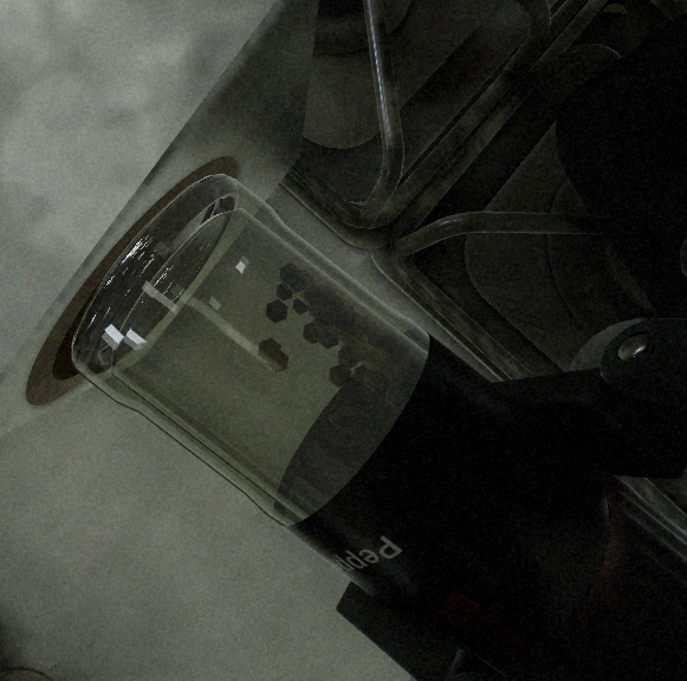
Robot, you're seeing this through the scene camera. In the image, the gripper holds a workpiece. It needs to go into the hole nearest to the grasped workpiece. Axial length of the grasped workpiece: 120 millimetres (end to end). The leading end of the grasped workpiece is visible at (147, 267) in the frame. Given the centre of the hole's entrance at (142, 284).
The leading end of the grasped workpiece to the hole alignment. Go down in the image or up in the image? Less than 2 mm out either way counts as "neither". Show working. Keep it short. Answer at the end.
Leading end at (147, 267), hole at (142, 284)
Gap along the axis ≈ 0.4 mm
Pushed straight in, it lands at (145, 266)
Its miss has a component of 16.6 px up in the image
Scale that way ≈ 5.43 px/mm
Offset = 16.6 / 5.43 = 3.1 mm
Answer: down
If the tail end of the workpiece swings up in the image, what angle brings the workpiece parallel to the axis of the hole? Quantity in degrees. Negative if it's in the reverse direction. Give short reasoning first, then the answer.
Leading end at (147, 267)
50 mm back along its center line: (369, 439)
If it were straight, that would be at (365, 443)
The difference has a component of 5.1 px up in the image
At about 5.58 px/mm, that's 5.1 / 5.58 = 0.9 mm
Its tail end leans asin(0.9 / 50) = 1° that way, so its leading end points down in the image
Answer: -1
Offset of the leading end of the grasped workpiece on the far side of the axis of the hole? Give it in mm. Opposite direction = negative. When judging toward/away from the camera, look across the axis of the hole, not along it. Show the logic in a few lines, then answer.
Leading end at (147, 267), hole at (142, 284)
Gap along the axis ≈ 0.4 mm
Pushed straight in, it lands at (145, 266)
Its miss has a component of 9.1 px toward the camera
Scale that way ≈ 1.16 px/mm
Offset = 9.1 / 1.16 = 7.8 mm
Answer: -7.8
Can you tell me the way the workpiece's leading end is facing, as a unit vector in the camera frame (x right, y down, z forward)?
[-0.79, -0.61, -0.02]
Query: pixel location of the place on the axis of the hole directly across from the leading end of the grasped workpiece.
(143, 286)
